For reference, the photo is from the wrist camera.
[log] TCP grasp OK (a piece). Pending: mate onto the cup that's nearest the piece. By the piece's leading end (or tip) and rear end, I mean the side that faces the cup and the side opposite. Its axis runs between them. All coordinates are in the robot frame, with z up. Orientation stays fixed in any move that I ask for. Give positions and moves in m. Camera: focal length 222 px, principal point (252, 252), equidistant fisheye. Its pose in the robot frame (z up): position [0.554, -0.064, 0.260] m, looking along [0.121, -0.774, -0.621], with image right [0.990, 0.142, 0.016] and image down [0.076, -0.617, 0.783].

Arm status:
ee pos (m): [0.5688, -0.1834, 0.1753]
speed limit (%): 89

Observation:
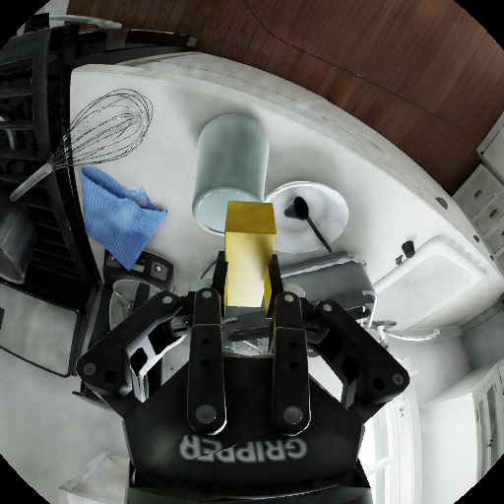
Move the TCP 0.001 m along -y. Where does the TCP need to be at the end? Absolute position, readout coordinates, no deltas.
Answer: [0.5688, -0.1844, 0.1753]
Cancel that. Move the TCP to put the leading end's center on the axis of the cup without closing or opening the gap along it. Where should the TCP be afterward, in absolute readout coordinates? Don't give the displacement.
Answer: [0.5524, -0.1815, 0.1753]
